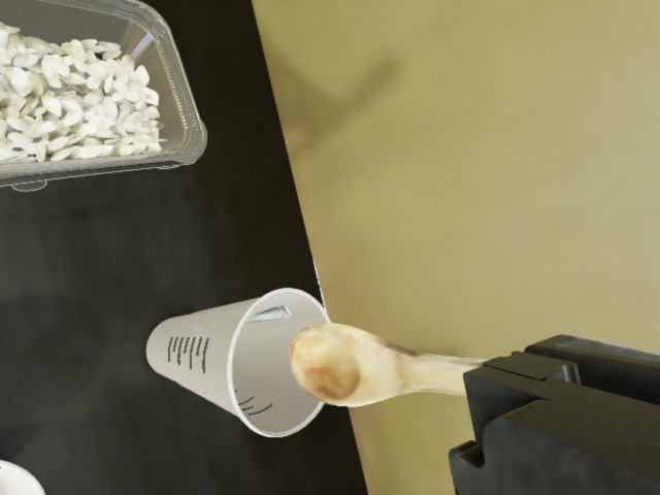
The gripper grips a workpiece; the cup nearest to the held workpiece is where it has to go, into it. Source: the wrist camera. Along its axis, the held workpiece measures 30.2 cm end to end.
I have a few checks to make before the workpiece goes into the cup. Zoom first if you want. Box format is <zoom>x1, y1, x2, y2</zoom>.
<zoom>120, 135, 480, 495</zoom>
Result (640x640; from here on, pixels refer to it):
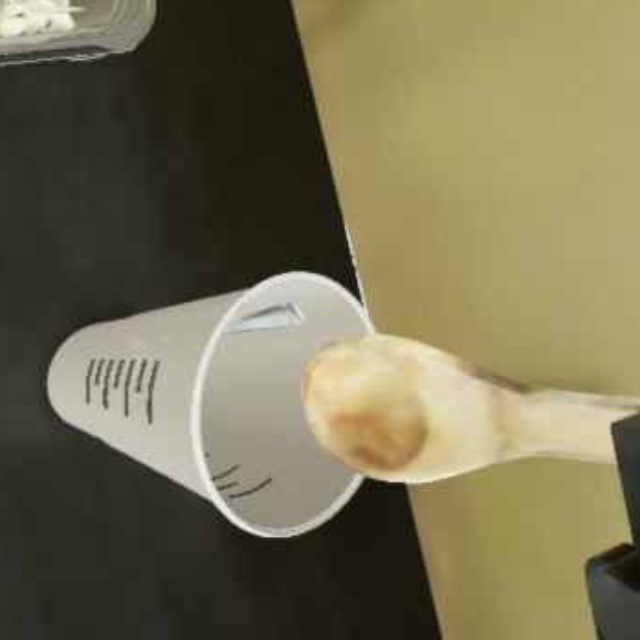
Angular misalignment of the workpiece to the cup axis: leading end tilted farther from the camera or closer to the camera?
Farther
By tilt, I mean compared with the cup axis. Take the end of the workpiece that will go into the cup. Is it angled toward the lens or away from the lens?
Away from the lens
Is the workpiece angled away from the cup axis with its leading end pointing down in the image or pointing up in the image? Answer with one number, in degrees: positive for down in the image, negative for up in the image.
0
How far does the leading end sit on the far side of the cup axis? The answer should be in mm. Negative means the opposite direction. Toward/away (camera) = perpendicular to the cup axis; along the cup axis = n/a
-8
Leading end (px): (309, 402)
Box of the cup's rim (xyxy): [200, 277, 383, 531]
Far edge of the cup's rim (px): (382, 408)
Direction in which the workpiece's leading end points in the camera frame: [-0.63, 0.17, 0.76]
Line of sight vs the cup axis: 42 deg
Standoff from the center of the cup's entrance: 11 mm
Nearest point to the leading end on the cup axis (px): (324, 400)
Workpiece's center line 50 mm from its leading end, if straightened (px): (415, 415)
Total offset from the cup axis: 8 mm
